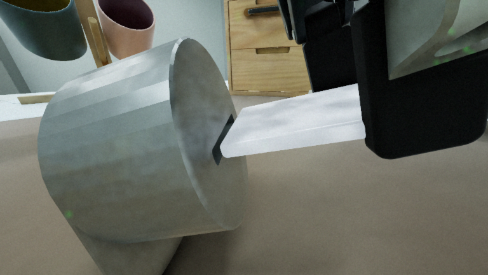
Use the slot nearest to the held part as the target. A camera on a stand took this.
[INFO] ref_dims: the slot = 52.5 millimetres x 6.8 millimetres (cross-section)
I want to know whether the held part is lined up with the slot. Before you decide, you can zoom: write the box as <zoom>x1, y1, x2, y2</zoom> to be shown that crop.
<zoom>150, 10, 370, 230</zoom>
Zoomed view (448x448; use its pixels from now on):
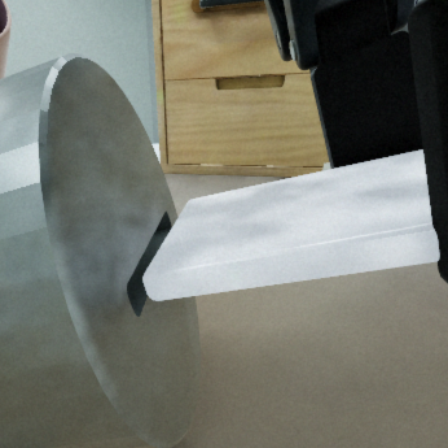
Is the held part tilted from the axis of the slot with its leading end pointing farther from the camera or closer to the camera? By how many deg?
Farther, 4 degrees
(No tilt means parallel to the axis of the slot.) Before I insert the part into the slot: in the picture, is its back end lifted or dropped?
Dropped
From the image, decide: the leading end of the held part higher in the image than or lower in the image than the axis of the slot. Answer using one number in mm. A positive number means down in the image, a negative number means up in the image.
-1.9
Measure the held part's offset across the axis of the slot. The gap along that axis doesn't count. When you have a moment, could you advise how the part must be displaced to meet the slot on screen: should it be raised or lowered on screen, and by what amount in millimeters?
Lowered, 1.9 mm
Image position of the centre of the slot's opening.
[156, 249]
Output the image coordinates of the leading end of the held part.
[172, 237]
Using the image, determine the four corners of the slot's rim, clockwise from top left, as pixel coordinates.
[166, 209], [172, 229], [138, 321], [124, 288]
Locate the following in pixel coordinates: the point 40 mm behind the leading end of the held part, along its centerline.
[347, 204]
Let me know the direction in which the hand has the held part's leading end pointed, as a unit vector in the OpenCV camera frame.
[-0.96, 0.16, 0.23]
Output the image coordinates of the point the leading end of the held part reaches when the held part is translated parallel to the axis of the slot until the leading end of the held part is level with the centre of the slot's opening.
[154, 242]
